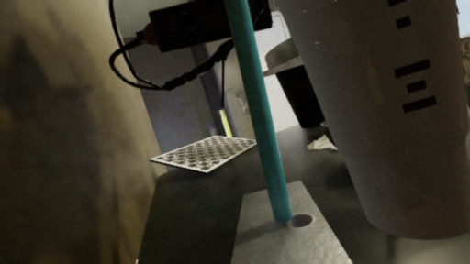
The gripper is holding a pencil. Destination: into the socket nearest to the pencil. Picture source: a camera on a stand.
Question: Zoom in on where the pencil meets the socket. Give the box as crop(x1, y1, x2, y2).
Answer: crop(230, 130, 350, 250)
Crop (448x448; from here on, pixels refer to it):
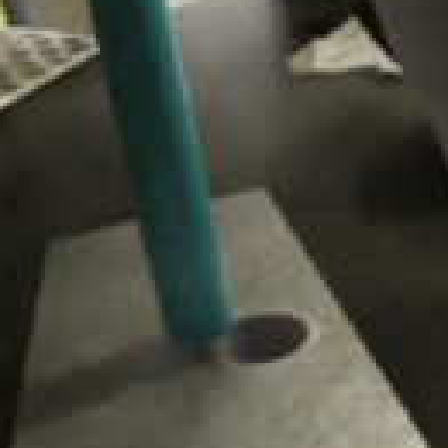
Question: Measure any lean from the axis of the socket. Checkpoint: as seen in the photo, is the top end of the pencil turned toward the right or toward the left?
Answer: right
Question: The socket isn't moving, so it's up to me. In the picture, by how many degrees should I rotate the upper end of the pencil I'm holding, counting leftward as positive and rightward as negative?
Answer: 5°
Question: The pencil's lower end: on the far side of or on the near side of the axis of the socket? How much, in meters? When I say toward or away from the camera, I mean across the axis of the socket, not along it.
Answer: 0.002 m to the far side
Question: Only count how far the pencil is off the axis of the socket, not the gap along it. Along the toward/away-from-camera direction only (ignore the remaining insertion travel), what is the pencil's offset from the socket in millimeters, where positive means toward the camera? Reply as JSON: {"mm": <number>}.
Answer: {"mm": -2}
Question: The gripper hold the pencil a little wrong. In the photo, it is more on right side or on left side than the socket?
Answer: Left side
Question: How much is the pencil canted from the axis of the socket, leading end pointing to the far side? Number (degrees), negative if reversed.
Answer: 4
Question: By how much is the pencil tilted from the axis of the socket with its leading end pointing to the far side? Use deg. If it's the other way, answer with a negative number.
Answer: 4
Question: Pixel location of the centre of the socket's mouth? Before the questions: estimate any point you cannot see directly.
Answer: (261, 337)
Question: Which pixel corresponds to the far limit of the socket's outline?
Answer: (253, 315)
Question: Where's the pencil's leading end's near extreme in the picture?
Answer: (204, 350)
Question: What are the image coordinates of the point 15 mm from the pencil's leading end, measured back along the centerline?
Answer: (167, 184)
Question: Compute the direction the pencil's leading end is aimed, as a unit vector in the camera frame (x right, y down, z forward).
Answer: [0.23, 0.96, 0.14]
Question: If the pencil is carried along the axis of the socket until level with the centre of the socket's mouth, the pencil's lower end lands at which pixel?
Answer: (203, 341)
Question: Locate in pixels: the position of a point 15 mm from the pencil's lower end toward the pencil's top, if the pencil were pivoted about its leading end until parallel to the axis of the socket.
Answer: (153, 182)
